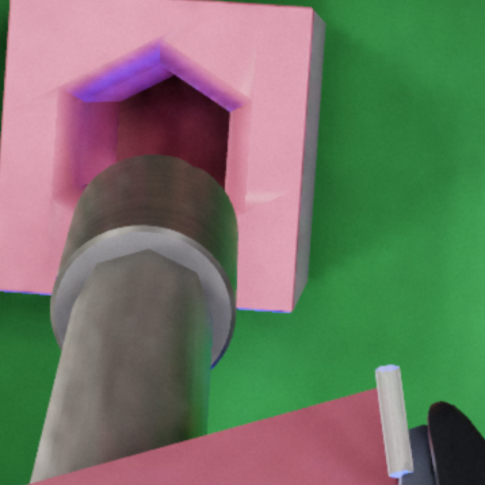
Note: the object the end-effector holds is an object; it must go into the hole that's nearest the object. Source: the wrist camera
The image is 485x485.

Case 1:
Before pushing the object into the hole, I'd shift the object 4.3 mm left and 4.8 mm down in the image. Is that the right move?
Not yet. That move goes the wrong way. Swing the object's tail end 4 degrees left and 17 degrees up in the image, pivoting on its leading end. Move the object 4.3 mm left and 4.8 mm up in the image. Then push it straight in.
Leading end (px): (155, 232)
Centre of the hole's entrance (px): (151, 150)
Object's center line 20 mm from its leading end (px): (136, 355)
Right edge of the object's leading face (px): (238, 230)
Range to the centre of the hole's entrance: 15.7 cm
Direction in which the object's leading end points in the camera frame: [-0.03, -0.30, 0.95]
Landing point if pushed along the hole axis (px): (201, 206)
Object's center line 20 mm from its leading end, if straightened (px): (109, 256)
